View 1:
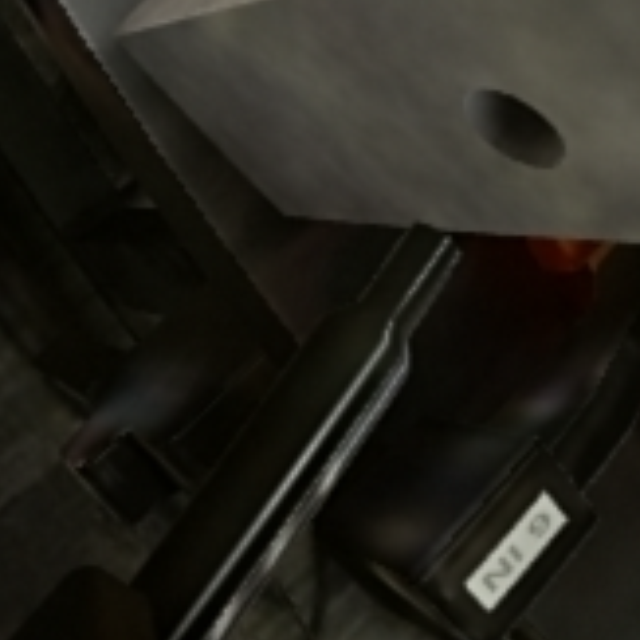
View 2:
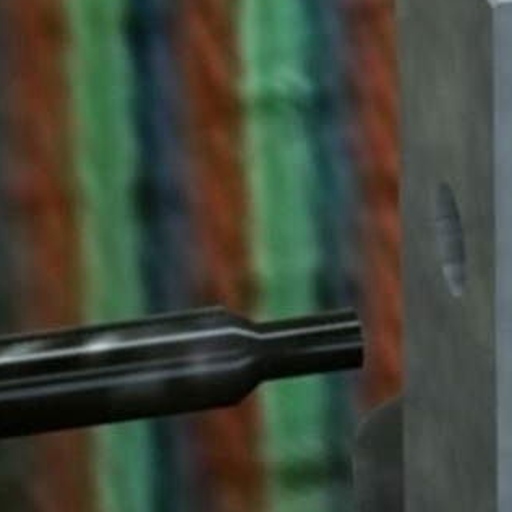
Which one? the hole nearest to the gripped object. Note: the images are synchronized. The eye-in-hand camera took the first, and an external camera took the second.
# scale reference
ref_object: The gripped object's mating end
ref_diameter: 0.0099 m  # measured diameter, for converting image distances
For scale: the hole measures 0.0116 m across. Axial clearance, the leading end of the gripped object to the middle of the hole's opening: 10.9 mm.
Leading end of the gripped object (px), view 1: (435, 240)
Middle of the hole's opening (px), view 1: (513, 129)
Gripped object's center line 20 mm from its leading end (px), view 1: (324, 402)
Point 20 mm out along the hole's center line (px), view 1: (403, 292)
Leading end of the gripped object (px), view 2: (356, 338)
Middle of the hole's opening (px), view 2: (450, 239)
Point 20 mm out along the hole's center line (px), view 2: (254, 264)
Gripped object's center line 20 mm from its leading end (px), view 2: (158, 366)
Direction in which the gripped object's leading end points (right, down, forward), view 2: [0.96, -0.13, 0.23]
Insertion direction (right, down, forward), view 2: [0.97, -0.12, 0.23]
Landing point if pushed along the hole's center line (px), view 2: (462, 324)
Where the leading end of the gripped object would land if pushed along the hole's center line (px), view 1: (490, 159)
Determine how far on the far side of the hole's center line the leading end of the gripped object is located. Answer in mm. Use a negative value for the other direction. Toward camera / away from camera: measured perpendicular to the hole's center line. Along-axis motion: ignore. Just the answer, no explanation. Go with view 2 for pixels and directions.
-0.5
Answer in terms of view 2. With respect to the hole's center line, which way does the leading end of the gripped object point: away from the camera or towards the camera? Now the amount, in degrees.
0 degrees
